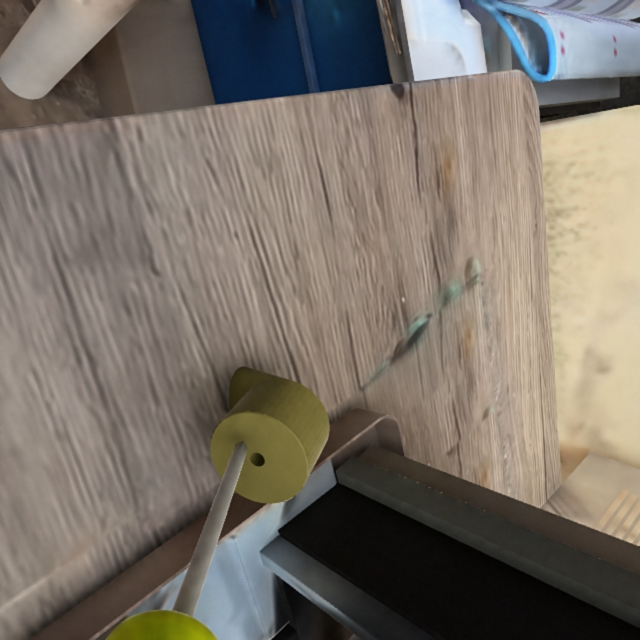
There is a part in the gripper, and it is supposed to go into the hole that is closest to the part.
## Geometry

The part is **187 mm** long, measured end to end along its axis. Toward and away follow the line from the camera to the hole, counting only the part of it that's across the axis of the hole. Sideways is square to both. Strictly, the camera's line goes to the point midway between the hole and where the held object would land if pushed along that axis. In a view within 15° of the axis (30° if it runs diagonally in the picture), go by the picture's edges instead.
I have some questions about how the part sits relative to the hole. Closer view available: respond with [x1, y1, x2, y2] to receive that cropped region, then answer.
[170, 400, 270, 500]
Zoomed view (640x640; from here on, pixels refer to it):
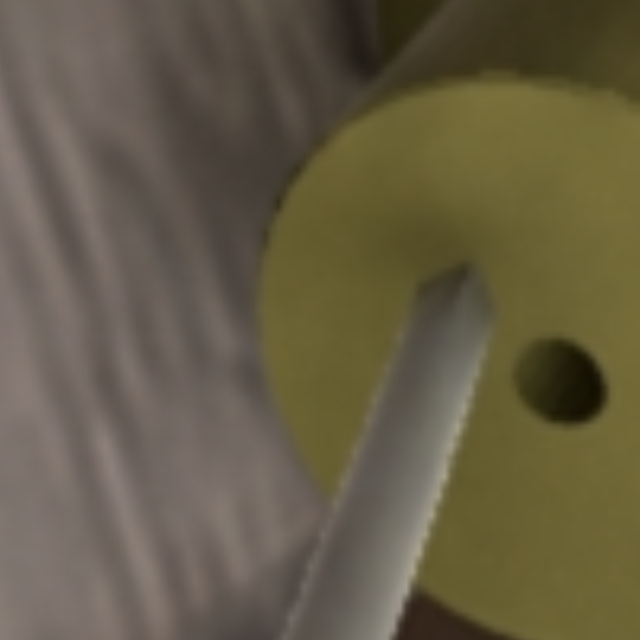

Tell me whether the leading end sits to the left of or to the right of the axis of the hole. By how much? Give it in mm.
8.4 mm left

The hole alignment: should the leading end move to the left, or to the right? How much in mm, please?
8.4 mm right

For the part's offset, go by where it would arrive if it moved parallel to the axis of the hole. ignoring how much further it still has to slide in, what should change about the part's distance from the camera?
make it farther

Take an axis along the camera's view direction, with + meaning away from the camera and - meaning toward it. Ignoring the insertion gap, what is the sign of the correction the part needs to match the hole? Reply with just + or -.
+

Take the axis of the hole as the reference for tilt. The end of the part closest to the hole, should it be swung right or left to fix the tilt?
It should be swung right.

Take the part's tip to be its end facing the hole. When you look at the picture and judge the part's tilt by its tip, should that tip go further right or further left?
The tip should go further right.

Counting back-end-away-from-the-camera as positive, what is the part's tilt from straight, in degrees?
-16 degrees

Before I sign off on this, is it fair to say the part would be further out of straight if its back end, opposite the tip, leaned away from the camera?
No

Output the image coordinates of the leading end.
(468,269)

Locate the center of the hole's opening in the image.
(559,381)

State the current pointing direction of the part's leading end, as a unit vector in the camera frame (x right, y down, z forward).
[0.01, -0.20, 0.98]

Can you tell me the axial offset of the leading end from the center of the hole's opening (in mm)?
1.2

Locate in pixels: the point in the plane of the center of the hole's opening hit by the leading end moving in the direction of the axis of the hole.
(476,258)
